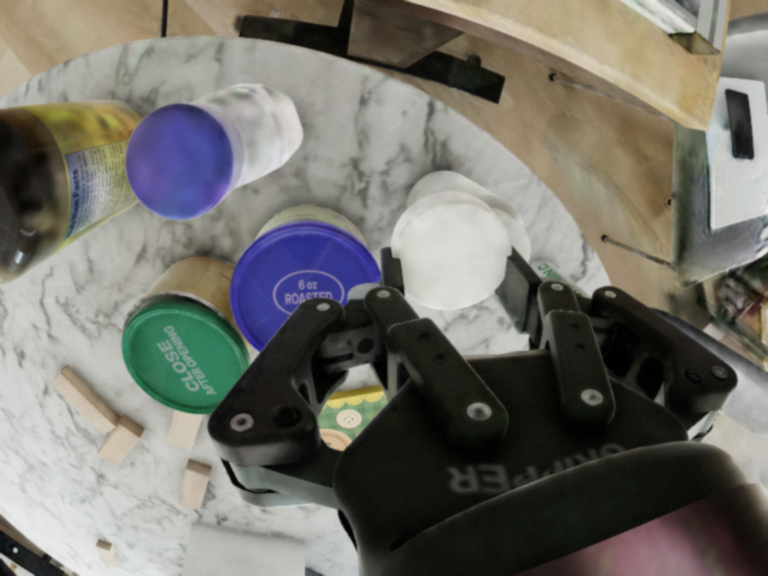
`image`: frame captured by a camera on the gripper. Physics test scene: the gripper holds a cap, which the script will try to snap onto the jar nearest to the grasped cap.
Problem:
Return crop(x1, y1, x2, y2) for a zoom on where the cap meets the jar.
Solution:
crop(280, 100, 570, 390)
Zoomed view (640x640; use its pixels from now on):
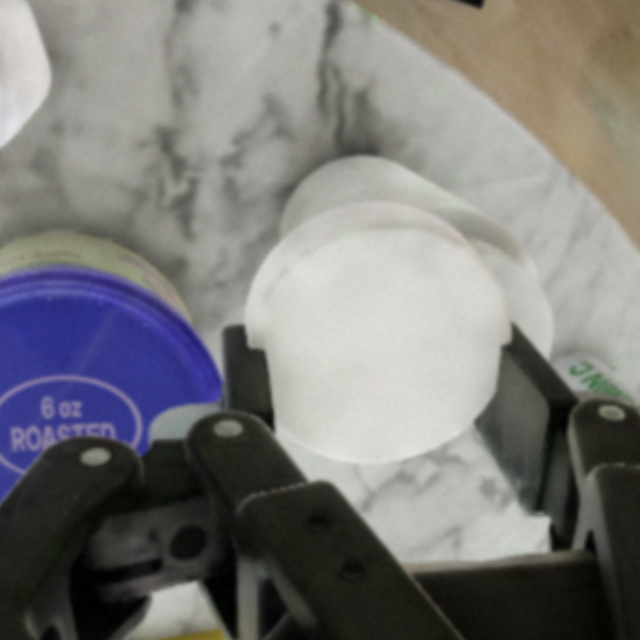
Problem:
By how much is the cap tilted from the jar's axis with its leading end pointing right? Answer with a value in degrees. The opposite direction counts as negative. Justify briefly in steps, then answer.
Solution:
Leading end at (370, 321)
10 mm back along its center line: (380, 342)
If it were straight, that would be at (384, 339)
The difference has a component of 4.0 px left
At about 5.39 px/mm, that's 4.0 / 5.39 = 0.7 mm
Its tail end leans asin(0.7 / 10) = 4° that way, so its leading end points right
Answer: +4
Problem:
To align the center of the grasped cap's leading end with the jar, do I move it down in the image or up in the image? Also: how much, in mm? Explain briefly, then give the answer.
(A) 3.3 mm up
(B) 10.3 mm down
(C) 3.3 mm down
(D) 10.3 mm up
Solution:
Leading end at (370, 321), jar at (467, 344)
Gap along the axis ≈ 12.8 mm
Pushed straight on, it lands at (354, 300)
Its miss has a component of 47.2 px up in the image
Scale that way ≈ 4.58 px/mm
Offset = 47.2 / 4.58 = 10.3 mm
Answer: B
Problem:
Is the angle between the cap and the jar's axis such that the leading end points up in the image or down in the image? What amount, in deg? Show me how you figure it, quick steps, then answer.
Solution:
Leading end at (370, 321)
10 mm back along its center line: (380, 342)
If it were straight, that would be at (384, 339)
The difference has a component of 3.3 px down in the image
At about 5.28 px/mm, that's 3.3 / 5.28 = 0.6 mm
Its tail end leans asin(0.6 / 10) = 3° that way, so its leading end points up in the image
Answer: up, 3 degrees
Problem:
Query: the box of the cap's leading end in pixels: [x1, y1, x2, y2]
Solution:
[245, 201, 491, 427]
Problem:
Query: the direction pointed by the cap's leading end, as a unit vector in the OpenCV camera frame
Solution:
[-0.04, -0.48, 0.87]
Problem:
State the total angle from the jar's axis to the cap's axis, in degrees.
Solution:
6 degrees
